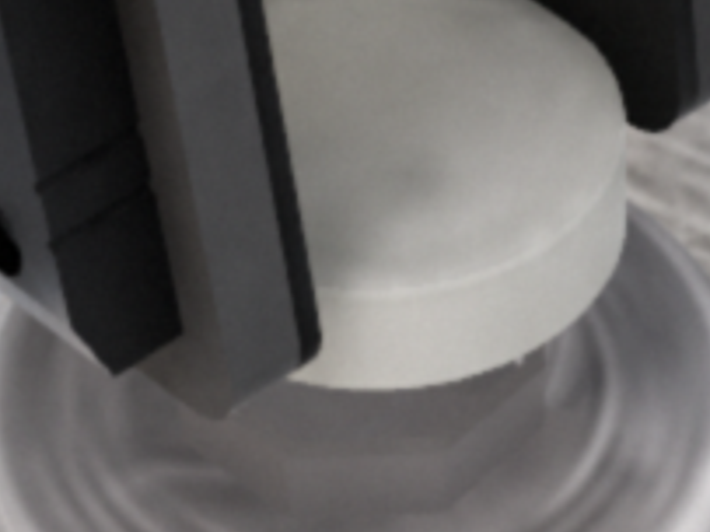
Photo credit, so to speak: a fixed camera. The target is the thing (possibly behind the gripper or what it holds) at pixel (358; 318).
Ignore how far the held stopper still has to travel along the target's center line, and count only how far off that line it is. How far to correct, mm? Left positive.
1.8 mm
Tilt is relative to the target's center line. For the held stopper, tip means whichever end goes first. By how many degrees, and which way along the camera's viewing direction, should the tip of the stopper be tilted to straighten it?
2° away from the camera
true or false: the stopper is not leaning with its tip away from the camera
true
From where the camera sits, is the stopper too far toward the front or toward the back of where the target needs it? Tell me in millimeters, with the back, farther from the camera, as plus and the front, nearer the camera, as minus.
+2.0 mm
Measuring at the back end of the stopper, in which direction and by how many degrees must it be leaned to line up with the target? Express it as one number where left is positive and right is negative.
-2°
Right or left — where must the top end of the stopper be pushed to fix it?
It must be pushed to the right.
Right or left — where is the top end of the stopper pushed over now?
It is pushed over to the left.
